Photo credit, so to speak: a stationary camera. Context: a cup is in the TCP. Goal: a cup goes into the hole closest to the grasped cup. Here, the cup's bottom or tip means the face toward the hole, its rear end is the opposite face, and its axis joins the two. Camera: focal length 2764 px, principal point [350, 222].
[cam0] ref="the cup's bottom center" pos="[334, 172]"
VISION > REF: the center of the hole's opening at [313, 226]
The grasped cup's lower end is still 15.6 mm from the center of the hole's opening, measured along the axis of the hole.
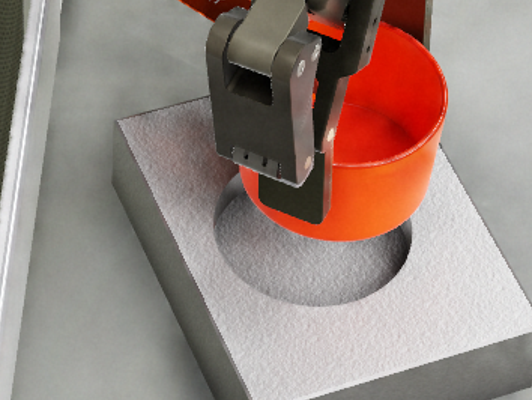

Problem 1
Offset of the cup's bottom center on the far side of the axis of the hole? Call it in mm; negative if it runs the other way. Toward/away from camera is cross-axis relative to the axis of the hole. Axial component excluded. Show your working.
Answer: Bottom at [334, 172], hole at [313, 226]
Gap along the axis ≈ 15.6 mm
Pushed straight in, it lands at [330, 202]
Its miss has a component of 25.8 px away from the camera
Scale that way ≈ 2.4 px/mm
Offset = 25.8 / 2.4 = 10.8 mm
Final answer: +10.8

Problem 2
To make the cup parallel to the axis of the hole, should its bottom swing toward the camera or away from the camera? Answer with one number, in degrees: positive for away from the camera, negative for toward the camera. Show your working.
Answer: If it were straight, the cup would be seen about 40° from end-on
It's seen about 41° from end-on
Its rear end leans 41 - 40 = 1° away from the camera, so its bottom points toward the camera
Final answer: +1

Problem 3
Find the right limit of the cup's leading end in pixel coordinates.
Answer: [427, 183]

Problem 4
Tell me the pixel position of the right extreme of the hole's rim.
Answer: [412, 239]

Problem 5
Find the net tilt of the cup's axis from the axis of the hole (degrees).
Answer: 1
